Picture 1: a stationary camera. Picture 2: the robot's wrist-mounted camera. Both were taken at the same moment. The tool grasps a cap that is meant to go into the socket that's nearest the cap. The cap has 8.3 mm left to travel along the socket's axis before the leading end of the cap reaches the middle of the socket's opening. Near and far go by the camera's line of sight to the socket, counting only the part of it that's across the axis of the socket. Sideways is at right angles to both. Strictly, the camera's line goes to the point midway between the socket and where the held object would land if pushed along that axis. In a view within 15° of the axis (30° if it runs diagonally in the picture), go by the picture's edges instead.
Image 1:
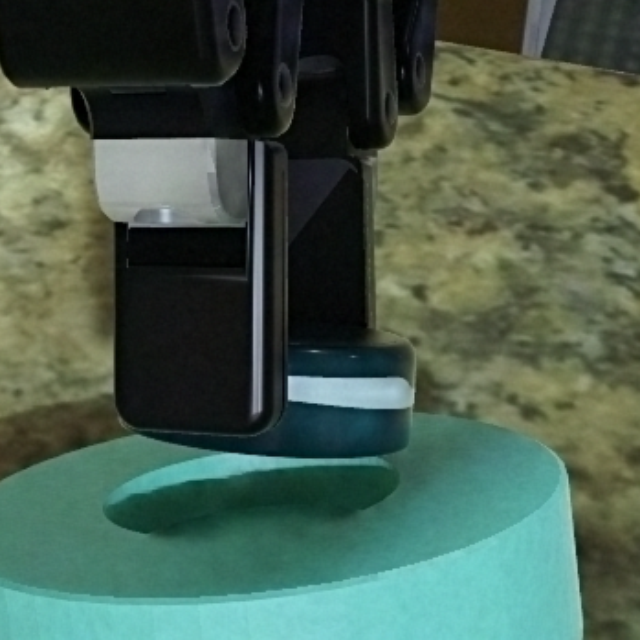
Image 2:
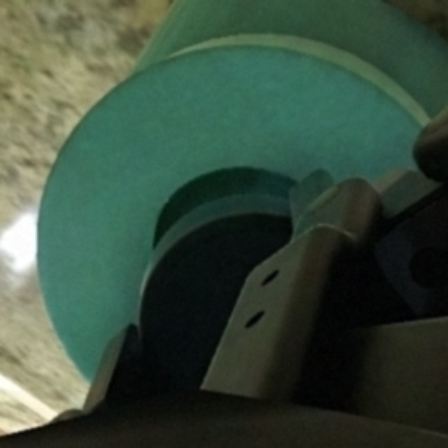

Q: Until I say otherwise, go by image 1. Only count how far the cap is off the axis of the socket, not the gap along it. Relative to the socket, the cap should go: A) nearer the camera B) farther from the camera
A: B
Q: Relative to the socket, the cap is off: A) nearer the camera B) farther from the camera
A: A
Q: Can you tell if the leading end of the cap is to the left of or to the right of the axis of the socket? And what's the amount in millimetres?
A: 2.8 mm right
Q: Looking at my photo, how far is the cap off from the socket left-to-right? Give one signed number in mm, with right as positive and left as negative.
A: +2.8 mm
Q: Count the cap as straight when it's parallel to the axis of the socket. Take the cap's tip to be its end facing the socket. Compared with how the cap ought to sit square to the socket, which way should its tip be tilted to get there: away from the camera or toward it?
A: Away from the camera
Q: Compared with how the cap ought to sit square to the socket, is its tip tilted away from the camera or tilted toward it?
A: Toward it
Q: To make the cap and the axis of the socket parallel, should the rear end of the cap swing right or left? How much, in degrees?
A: 11 deg left
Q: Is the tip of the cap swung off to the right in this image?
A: No.
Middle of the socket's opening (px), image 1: (250, 489)
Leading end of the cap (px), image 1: (263, 431)
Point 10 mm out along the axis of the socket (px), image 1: (241, 420)
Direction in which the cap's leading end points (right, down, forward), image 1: [-0.06, 1.00, 0.03]
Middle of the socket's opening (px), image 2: (246, 272)
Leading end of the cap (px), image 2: (249, 298)
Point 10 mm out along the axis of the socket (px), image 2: (237, 289)
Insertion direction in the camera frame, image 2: [0.18, -0.33, 0.93]
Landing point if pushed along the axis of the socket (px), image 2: (256, 283)
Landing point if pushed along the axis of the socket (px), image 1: (270, 489)
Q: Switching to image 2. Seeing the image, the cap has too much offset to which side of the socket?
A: The right
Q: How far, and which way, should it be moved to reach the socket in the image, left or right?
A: 2.7 mm left
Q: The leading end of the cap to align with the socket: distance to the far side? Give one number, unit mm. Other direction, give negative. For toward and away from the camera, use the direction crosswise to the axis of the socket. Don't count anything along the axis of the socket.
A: -1.2
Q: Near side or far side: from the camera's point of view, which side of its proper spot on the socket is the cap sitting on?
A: Far side
